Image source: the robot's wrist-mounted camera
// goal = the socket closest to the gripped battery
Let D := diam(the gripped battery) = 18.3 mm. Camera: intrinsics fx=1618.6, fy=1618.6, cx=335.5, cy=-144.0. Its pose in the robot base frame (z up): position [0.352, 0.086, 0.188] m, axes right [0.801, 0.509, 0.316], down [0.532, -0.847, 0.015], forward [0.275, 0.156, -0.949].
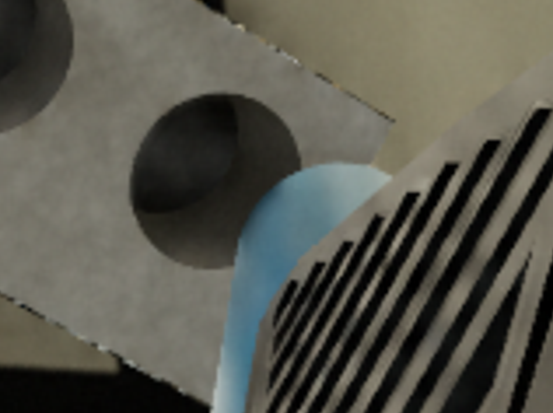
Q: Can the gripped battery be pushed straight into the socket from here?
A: Not yet. Tilt the gripped battery's back end 18° to the right, pivoting on its leading end. Move the gripped battery 2.2 mm to the left. Then push it straight in.
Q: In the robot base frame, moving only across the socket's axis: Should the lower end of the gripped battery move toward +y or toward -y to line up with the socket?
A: -y
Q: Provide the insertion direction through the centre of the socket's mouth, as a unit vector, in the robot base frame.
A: [0.00, 0.00, -1.00]
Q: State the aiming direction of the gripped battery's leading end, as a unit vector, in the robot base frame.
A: [0.24, 0.19, -0.95]
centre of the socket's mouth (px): (217,181)
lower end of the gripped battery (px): (339,262)
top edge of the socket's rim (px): (217,92)
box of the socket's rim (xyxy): [129, 92, 302, 269]
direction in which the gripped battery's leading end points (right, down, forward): [-0.02, -0.05, 1.00]
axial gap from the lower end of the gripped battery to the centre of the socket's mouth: 35.5 mm
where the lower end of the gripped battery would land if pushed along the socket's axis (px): (236,180)
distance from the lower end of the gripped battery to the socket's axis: 2.2 mm
